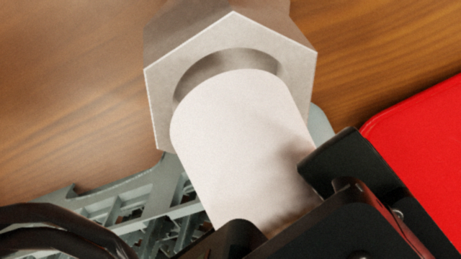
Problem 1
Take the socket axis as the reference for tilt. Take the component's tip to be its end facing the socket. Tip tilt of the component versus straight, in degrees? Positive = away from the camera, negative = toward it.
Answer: -8.0°
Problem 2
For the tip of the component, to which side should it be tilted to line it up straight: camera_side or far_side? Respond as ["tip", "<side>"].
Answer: ["tip", "far_side"]
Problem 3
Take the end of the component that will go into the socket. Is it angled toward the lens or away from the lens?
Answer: Toward the lens
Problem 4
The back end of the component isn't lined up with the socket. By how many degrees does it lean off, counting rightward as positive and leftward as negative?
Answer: +6.2°
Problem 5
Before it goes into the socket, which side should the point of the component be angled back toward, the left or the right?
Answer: It should be angled back toward the right.
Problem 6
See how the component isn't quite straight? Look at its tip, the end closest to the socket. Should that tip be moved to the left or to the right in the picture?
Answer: Right
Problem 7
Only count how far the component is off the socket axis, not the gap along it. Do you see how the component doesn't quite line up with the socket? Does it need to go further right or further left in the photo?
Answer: It needs to go further right.
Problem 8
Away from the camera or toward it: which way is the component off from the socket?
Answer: toward
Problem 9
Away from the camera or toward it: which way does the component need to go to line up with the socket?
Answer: away
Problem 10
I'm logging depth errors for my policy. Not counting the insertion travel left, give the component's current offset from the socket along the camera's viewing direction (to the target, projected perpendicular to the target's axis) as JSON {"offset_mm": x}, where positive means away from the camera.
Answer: {"offset_mm": -5}
